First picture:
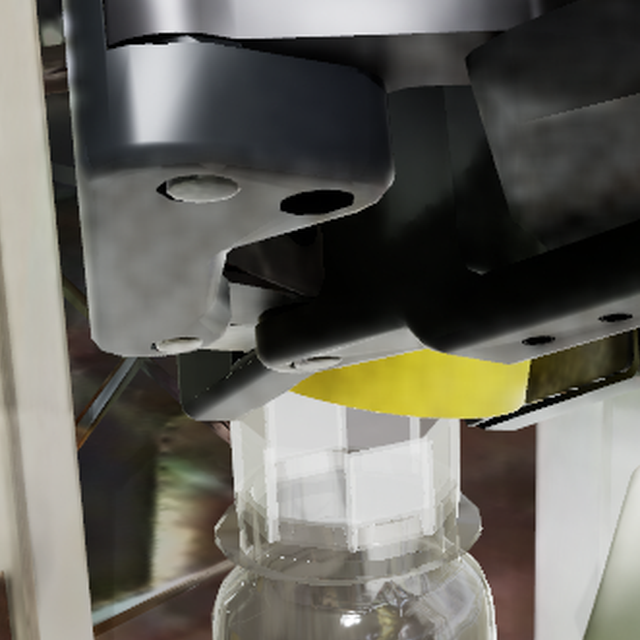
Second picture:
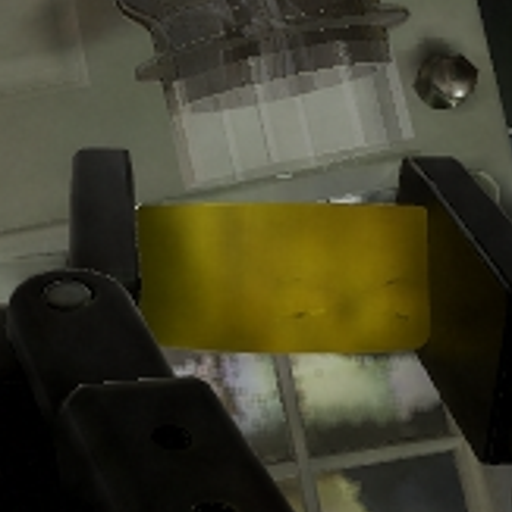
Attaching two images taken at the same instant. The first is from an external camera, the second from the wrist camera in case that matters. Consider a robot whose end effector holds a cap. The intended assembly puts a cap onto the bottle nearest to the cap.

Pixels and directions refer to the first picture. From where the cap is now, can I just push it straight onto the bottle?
Not yet. Tilt the cap's back end 9° to the left and 6° nearer to the camera, pivoting on its leading end. Move the cap 5.5 mm to the left and 2.1 mm further from the camera. Then guide it straight on.
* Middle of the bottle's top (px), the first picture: [344, 414]
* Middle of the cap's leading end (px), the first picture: [386, 383]
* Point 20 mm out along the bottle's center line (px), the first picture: [339, 262]
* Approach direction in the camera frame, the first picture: [0.05, 0.93, 0.35]
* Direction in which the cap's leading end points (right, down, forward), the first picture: [-0.12, 0.96, 0.25]
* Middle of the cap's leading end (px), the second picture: [278, 207]
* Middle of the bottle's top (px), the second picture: [296, 165]
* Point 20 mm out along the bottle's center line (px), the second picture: [332, 325]
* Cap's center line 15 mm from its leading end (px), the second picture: [280, 333]
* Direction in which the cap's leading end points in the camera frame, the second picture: [0.01, -0.99, 0.13]
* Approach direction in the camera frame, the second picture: [-0.19, -0.97, 0.15]
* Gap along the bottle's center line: 4.8 mm
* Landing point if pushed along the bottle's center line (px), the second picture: [270, 168]
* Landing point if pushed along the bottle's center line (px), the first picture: [387, 418]
